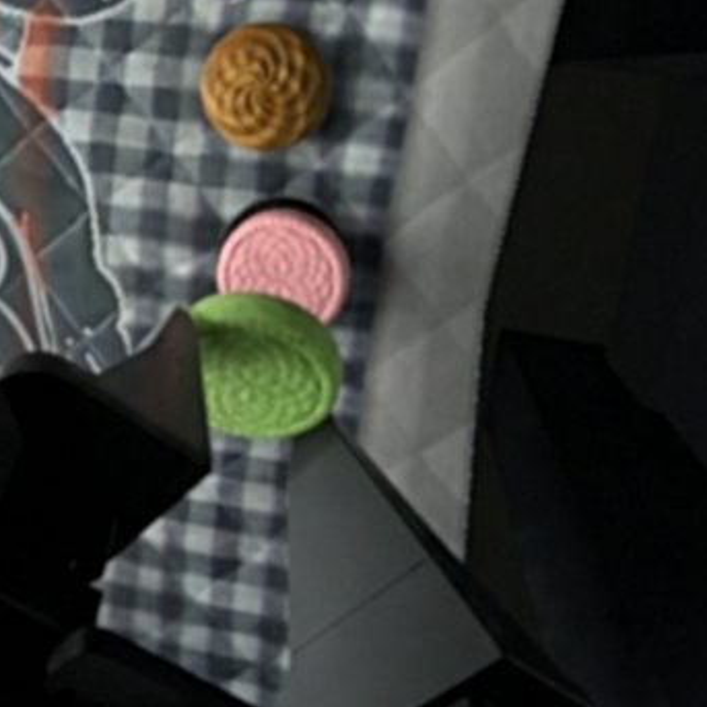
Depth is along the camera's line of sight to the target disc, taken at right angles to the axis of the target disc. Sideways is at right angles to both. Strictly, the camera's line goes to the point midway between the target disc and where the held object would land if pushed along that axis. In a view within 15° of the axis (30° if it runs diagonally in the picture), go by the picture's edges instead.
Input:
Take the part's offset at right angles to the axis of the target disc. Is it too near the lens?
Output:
No

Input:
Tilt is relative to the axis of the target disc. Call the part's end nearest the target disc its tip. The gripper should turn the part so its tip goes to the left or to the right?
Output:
So the tip goes to the right.

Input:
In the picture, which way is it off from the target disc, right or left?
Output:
right

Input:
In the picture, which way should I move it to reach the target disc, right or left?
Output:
left

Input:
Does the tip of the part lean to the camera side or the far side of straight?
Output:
It leans to the camera side, by 22°.

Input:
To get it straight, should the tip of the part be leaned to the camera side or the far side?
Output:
Lean it 22° to the far side.
